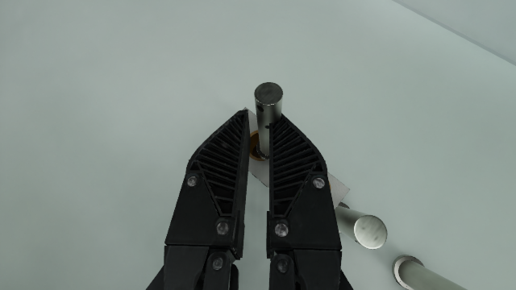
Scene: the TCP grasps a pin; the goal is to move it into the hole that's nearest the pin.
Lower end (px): (269,148)
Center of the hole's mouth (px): (261,145)
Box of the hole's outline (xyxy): [247, 132, 274, 158]
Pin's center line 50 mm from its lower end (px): (268,110)
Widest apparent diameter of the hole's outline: 27 px
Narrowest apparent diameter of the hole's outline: 26 px
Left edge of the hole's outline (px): (247,145)
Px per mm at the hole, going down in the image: 1.3

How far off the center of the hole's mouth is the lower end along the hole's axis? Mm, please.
Can't tell exactly from nearly end-on: probably 0 to 8 mm. A side view would help.
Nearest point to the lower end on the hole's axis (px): (260,144)
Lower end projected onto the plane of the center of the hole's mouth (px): (269,149)
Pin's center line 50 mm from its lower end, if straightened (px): (268,130)

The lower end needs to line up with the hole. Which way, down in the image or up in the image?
Up

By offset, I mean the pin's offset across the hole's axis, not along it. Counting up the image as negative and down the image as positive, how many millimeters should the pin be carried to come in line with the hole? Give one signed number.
-3.6 mm

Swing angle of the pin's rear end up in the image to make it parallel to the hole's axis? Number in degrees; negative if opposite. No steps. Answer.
-13

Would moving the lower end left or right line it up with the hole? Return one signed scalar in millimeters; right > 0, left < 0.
-6.3

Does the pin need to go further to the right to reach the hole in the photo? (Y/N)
N
